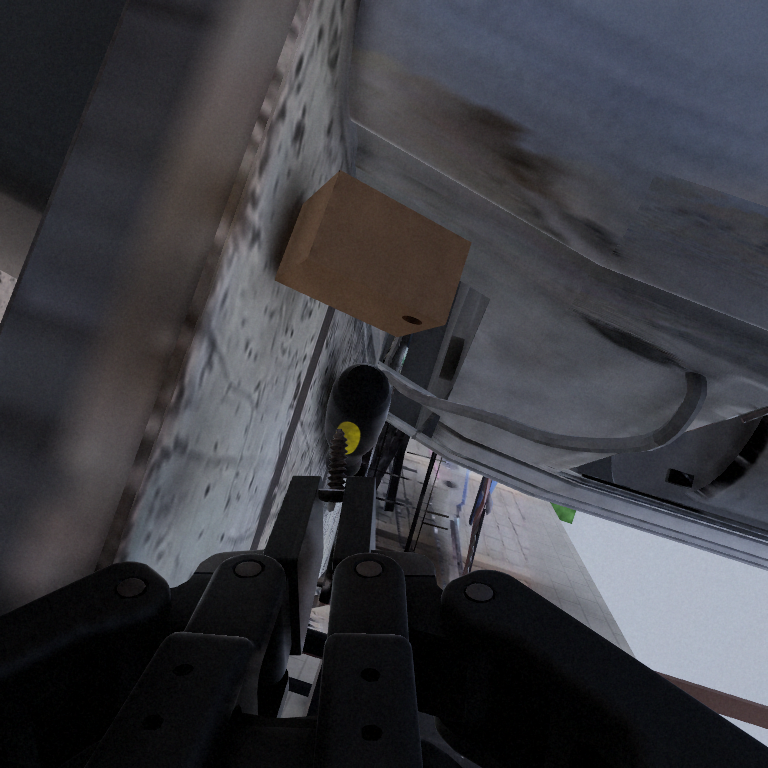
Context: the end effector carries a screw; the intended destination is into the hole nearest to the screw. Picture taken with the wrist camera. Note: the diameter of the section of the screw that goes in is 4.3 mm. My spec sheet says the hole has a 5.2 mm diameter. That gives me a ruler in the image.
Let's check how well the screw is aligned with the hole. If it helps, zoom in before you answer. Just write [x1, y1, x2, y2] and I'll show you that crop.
[210, 240, 510, 540]
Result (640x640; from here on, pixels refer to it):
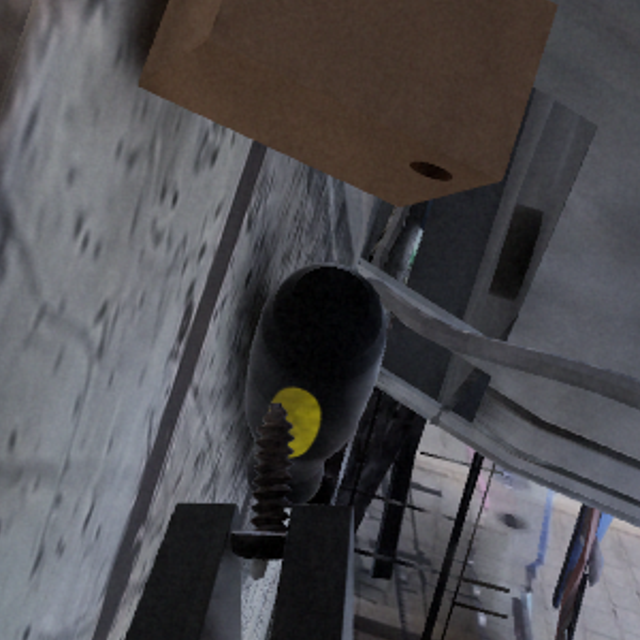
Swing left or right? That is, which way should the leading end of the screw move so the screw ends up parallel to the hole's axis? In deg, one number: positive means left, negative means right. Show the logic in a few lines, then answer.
Leading end at (276, 403)
10 mm back along its center line: (270, 495)
If it were straight, that would be at (246, 490)
The difference has a component of 24.4 px right
At about 9.3 px/mm, that's 24.4 / 9.3 = 2.6 mm
Its back end leans asin(2.6 / 10) = 15° that way, so its leading end points left
So: -15
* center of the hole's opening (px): (431, 171)
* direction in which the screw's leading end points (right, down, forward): [0.05, -0.98, 0.18]
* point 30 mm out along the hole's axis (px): (349, 418)
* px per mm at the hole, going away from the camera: 2.6
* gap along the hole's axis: 31.3 mm
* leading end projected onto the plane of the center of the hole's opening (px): (364, 142)
